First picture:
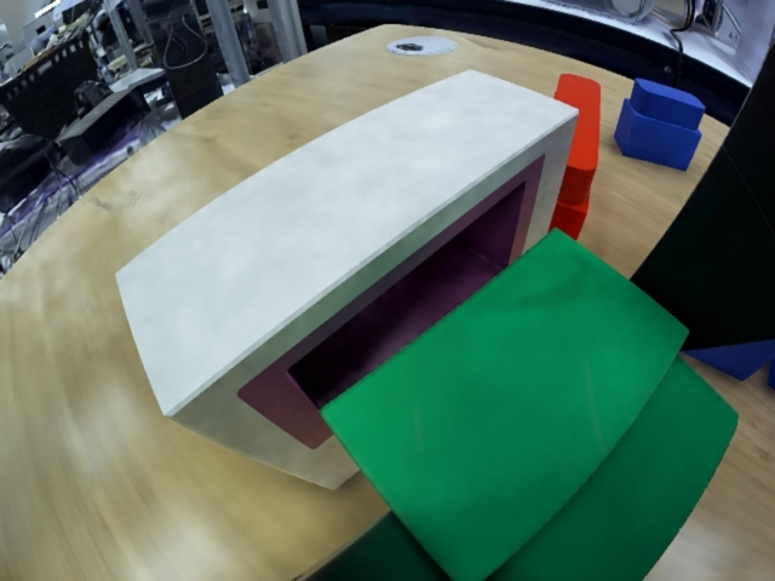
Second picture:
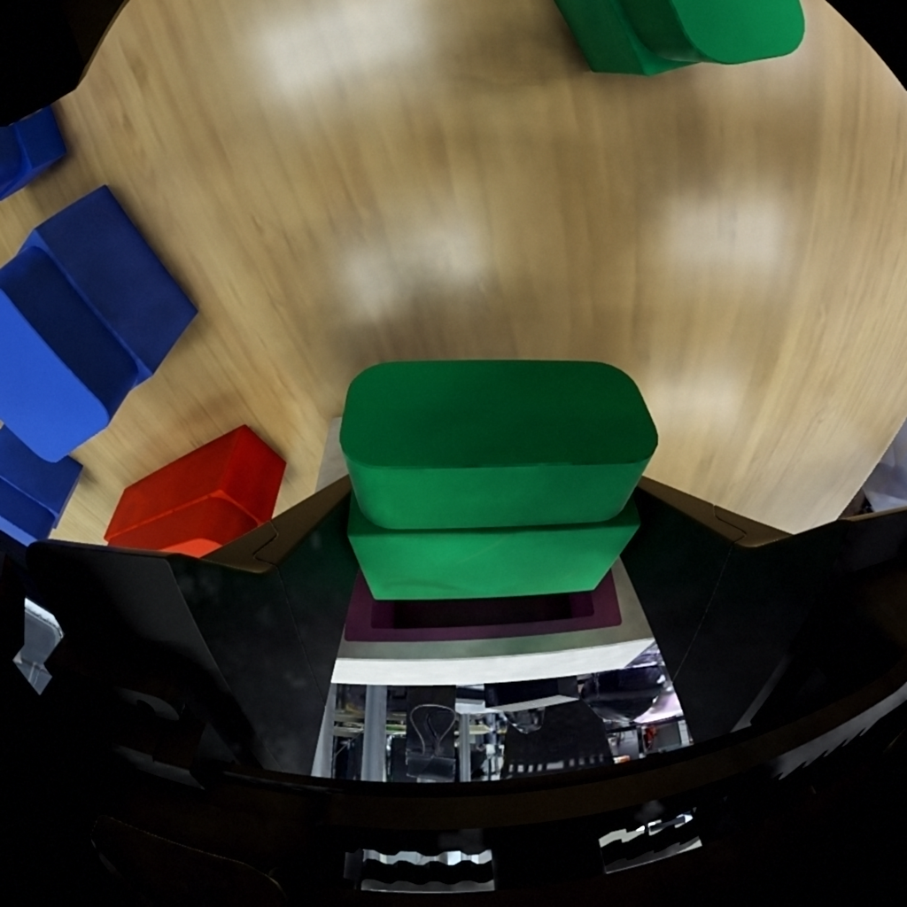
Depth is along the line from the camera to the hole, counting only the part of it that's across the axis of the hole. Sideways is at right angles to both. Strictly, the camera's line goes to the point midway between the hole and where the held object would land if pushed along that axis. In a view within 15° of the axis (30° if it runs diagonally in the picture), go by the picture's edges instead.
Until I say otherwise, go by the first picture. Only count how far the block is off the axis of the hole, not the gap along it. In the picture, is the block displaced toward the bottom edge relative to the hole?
Yes
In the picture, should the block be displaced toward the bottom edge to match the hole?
No
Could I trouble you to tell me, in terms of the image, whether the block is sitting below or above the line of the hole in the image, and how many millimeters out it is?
Below, 2.7 mm
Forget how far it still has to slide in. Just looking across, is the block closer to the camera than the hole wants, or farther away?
farther away
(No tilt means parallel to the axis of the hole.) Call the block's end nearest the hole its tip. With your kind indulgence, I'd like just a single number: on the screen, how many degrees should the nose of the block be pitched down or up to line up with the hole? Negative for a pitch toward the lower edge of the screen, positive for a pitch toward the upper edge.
-4°
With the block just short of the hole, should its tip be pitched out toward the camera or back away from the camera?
Out toward the camera
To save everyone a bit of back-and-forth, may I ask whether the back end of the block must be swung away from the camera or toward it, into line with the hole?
Away
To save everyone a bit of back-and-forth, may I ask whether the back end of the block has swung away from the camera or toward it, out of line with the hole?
Toward
